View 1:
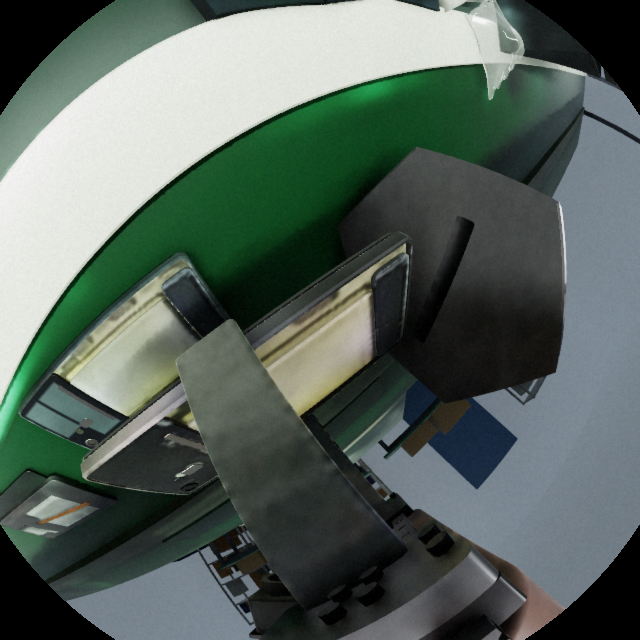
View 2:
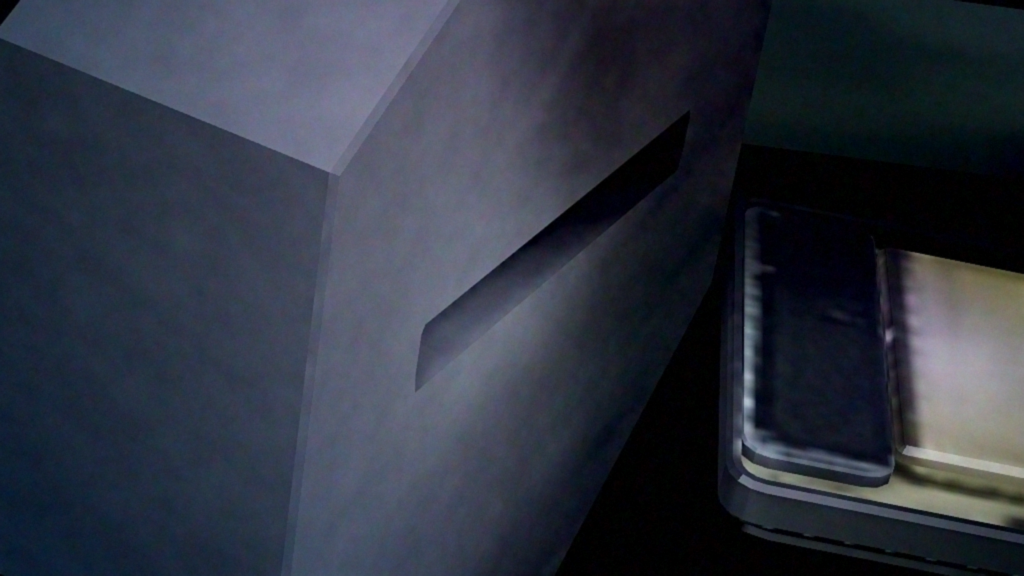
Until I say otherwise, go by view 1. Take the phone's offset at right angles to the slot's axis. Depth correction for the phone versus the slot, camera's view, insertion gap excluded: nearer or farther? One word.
nearer
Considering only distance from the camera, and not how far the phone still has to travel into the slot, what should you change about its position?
Move it closer to the camera
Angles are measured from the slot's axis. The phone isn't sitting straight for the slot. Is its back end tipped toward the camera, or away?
Away
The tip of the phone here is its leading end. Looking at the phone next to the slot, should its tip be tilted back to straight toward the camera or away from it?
Its tip should be tilted back away from the camera.
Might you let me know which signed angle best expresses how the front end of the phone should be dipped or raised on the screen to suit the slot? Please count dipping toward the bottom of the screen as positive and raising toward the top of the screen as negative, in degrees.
+13.1°
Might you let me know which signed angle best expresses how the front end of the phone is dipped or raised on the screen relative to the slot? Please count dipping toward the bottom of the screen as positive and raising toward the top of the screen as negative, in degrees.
-13.1°
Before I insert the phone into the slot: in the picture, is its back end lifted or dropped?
Dropped
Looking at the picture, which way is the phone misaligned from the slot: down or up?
Up
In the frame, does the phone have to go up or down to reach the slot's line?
It has to go down in the frame.
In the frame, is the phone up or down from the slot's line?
It's up from the line in the frame.
